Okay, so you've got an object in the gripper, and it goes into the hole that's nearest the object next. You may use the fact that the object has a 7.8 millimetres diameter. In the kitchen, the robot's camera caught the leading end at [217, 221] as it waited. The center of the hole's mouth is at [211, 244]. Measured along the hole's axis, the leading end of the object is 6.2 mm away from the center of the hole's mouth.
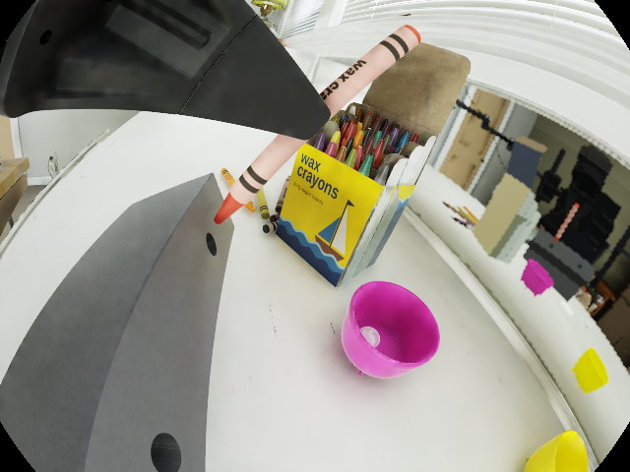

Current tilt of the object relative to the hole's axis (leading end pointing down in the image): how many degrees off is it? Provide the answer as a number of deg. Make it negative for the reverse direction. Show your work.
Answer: Leading end at [217, 221]
50 mm back along its center line: [317, 113]
If it were straight, that would be at [353, 184]
The difference has a component of 69.0 px up in the image
At about 3.0 px/mm, that's 69.0 / 3.0 = 23.0 mm
Its rear end leans asin(23.0 / 50) = 27° that way, so its leading end points down in the image
So: 27
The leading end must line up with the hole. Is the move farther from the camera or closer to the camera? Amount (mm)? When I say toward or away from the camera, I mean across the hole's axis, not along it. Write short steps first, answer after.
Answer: Leading end at [217, 221], hole at [211, 244]
Gap along the axis ≈ 6.2 mm
Pushed straight in, it lands at [202, 226]
Its miss has a component of 4.3 px closer to the camera
Scale that way ≈ 0.98 px/mm
Offset = 4.3 / 0.98 = 4.4 mm
So: Farther, 4.4 mm
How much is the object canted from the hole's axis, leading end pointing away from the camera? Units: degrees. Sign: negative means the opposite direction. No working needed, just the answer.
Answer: 19
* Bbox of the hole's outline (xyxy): [206, 232, 216, 255]
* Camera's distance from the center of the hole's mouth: 9.8 cm
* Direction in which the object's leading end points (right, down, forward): [-0.71, 0.63, 0.31]
